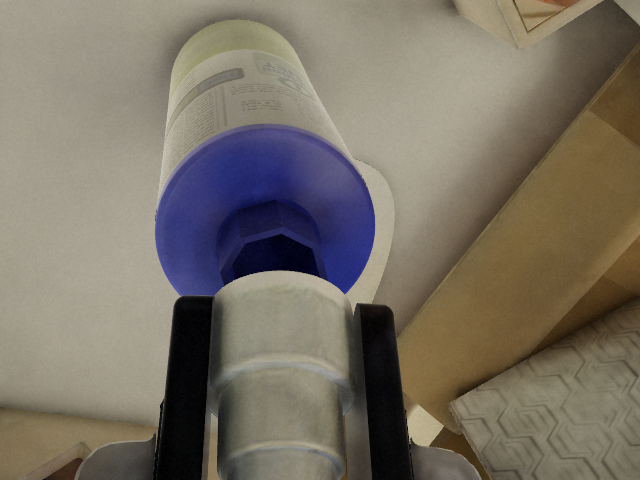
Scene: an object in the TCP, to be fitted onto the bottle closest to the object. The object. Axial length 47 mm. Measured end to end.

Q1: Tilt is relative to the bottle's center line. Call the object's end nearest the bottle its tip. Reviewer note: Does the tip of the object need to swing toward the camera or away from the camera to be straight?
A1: The tip needs to swing 20° away from the camera.

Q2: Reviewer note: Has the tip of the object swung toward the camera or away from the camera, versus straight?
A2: The tip has swung 20° toward the camera.

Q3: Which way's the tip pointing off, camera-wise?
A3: Toward the camera.

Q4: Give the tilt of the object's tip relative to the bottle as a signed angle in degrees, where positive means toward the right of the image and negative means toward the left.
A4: +9°

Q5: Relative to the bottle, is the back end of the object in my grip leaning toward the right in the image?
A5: No

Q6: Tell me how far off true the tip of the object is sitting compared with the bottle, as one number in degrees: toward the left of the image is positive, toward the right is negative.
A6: -9°
